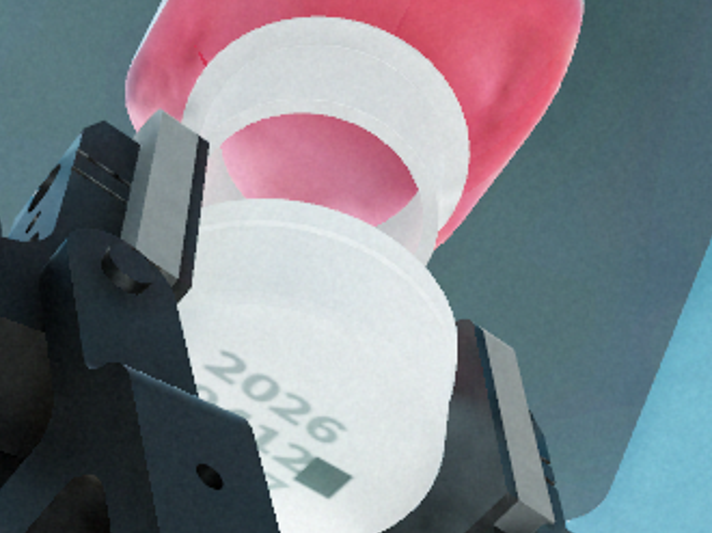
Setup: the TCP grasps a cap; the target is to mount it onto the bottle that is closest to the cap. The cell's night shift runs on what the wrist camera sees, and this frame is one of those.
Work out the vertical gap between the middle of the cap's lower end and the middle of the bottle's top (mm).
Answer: 26.1 mm
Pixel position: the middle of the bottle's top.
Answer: (307, 216)
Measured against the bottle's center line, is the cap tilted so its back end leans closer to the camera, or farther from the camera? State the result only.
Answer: farther
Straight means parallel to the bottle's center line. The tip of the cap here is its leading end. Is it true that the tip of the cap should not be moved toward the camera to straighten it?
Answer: Yes
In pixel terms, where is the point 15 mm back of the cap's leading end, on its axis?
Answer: (263, 426)
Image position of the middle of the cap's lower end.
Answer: (283, 333)
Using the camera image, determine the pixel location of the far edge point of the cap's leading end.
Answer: (258, 447)
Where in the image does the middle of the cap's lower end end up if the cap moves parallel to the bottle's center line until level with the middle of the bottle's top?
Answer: (309, 217)
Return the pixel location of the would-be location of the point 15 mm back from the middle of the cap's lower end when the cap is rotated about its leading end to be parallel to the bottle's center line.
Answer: (266, 413)
